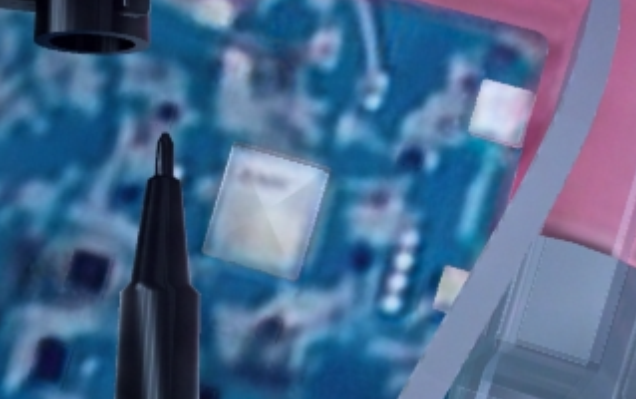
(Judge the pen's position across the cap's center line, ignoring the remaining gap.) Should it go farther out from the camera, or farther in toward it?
Farther out from the camera, 3 mm.
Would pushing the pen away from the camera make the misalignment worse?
No
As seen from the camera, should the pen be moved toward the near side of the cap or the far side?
far
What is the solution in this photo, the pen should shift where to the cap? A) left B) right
A
